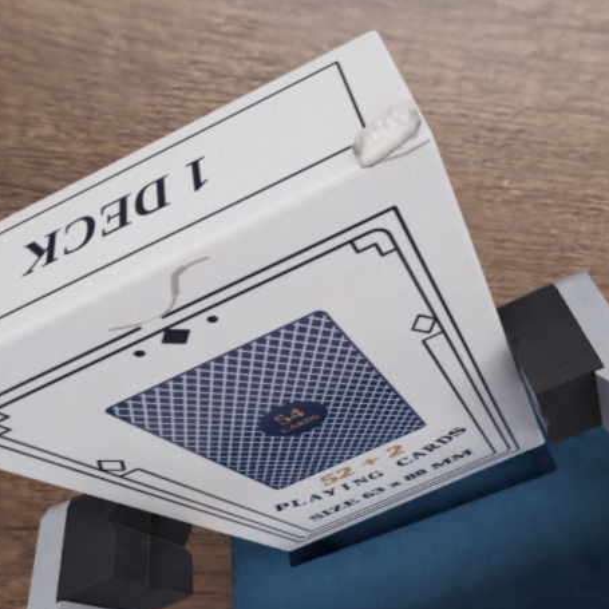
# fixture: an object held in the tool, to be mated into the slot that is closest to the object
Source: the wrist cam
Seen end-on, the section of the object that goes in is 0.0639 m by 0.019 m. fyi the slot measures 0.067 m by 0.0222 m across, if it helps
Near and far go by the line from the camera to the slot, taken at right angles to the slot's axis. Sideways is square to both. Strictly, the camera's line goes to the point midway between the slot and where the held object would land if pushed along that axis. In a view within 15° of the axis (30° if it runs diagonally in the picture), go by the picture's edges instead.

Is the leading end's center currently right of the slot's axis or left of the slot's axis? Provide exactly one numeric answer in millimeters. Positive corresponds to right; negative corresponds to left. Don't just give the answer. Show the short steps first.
Leading end at [402, 461], slot at [412, 478]
Gap along the axis ≈ 10.2 mm
Pushed straight in, it lands at [412, 480]
Its miss has a component of 1.5 px left
Scale that way ≈ 4.08 px/mm
Offset = 1.5 / 4.08 = 0.4 mm
Final answer: -0.4
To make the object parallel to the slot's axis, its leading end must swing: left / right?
Left
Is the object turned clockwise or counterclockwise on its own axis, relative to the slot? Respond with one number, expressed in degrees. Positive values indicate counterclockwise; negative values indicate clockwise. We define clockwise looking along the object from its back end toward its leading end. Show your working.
Across its leading end, its midline runs from [281, 513] to [528, 407]
Matched to the slot, that would run from [282, 514] to [528, 406]
So it's rolled about 0°
Final answer: 0
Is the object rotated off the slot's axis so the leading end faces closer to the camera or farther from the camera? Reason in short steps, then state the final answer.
Leading end at [402, 461]
50 mm back along its center line: [301, 376]
If it were straight, that would be at [330, 323]
The difference has a component of 28.9 px closer to the camera
At about 4.35 px/mm, that's 28.9 / 4.35 = 6.6 mm
Its back end leans asin(6.6 / 50) = 8° that way, so its leading end points farther from the camera
Final answer: Farther
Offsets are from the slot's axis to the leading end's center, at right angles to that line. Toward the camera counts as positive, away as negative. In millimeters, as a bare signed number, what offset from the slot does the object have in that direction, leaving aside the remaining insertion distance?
0.6
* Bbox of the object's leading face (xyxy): [275, 373, 546, 553]
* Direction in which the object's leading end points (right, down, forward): [0.30, 0.47, 0.83]
